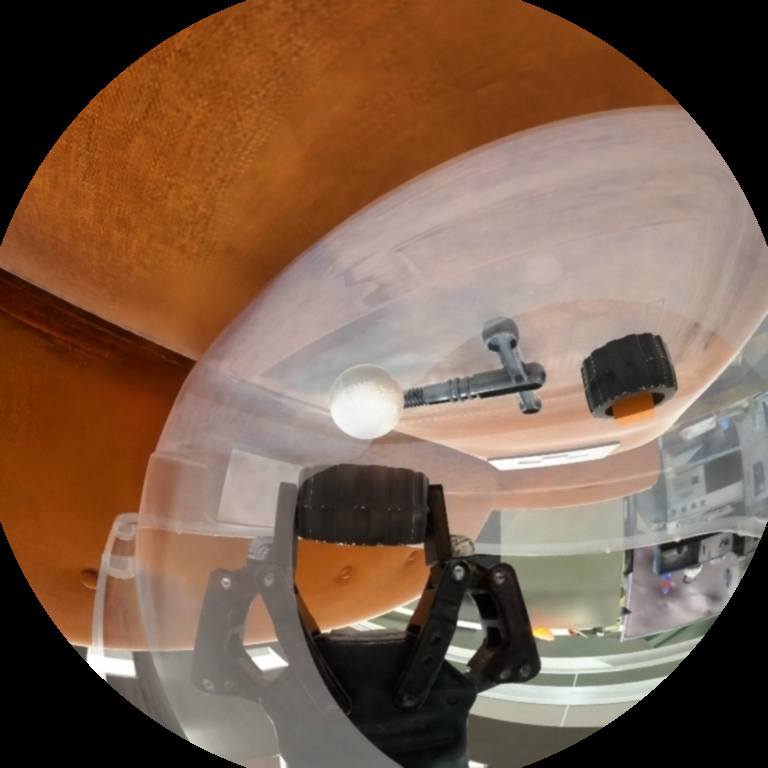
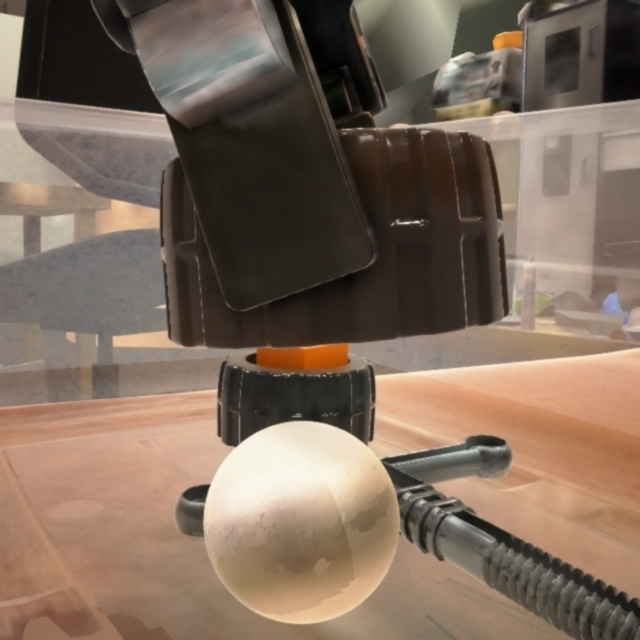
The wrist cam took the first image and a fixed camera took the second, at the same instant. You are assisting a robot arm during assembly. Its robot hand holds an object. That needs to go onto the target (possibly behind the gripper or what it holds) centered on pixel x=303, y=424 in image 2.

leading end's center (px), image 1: [364, 476]
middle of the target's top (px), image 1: [365, 437]
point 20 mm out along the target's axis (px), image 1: [363, 479]
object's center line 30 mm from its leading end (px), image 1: [361, 539]
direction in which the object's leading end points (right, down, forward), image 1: [0.02, -0.87, 0.49]
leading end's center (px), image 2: [338, 328]
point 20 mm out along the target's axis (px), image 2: [305, 317]
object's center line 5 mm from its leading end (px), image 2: [336, 301]
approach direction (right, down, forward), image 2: [-0.02, 1.00, 0.08]
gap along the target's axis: 18.1 mm
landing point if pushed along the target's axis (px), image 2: [336, 426]
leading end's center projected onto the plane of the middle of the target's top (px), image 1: [365, 440]

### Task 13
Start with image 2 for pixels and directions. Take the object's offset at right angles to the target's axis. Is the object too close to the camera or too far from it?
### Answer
Too close

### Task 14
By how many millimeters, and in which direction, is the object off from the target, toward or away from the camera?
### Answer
1.0 mm toward the camera

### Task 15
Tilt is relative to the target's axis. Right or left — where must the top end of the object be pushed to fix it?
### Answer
It must be pushed to the right.

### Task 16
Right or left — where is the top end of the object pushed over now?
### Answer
It is pushed over to the left.

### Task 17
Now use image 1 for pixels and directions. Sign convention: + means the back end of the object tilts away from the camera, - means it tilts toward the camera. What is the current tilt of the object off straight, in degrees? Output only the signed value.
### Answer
-5

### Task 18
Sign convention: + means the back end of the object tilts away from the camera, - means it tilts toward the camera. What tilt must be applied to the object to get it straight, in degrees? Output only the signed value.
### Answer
+5
